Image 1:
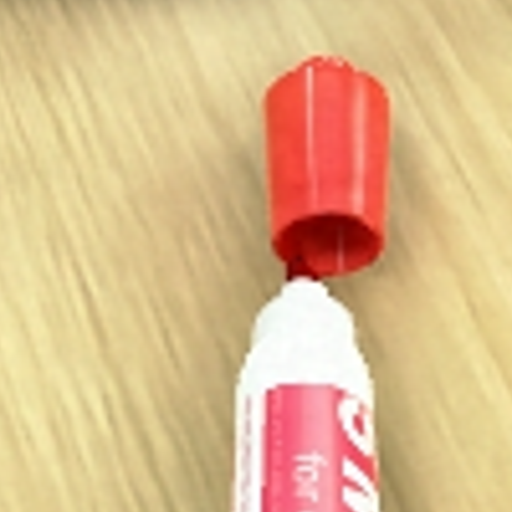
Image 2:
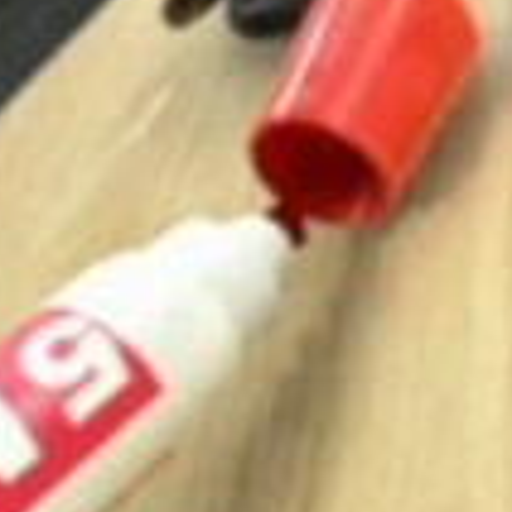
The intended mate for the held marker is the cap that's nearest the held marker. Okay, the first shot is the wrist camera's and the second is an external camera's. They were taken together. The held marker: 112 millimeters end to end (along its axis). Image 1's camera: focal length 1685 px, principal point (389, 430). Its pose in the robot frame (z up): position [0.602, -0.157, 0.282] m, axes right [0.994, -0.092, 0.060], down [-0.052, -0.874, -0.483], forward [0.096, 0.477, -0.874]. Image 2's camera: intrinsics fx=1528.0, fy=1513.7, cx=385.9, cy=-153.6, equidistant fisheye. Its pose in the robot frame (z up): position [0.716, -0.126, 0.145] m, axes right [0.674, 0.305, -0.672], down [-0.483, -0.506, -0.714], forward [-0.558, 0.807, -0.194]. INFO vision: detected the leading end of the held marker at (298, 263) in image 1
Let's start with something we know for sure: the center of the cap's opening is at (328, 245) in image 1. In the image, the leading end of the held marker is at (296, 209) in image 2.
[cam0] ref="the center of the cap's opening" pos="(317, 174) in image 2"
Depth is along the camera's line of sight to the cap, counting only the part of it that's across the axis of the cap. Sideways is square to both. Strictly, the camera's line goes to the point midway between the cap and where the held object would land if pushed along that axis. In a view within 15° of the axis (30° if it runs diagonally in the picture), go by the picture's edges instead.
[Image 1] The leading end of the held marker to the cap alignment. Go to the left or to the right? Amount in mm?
4 mm right

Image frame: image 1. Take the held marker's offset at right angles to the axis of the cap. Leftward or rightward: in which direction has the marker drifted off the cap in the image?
Leftward

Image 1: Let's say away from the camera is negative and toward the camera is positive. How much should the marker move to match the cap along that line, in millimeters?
+2 mm

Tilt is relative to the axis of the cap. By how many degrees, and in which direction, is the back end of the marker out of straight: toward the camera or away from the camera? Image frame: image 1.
16°, toward the camera
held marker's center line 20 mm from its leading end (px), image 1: (299, 366)
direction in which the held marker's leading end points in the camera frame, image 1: [-0.04, -0.71, 0.70]
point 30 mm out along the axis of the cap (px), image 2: (181, 413)
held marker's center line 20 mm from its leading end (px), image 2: (169, 318)
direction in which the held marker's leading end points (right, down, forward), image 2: [0.52, -0.32, 0.79]
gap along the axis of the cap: 2 mm
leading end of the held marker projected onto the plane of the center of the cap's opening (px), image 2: (303, 197)
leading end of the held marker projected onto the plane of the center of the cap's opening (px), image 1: (298, 252)

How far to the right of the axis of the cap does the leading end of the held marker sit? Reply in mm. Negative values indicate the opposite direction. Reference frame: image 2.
0

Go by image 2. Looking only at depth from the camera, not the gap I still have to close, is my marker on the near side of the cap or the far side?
It's on the far side.

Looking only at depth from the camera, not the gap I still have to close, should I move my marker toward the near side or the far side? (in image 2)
Toward the near side.
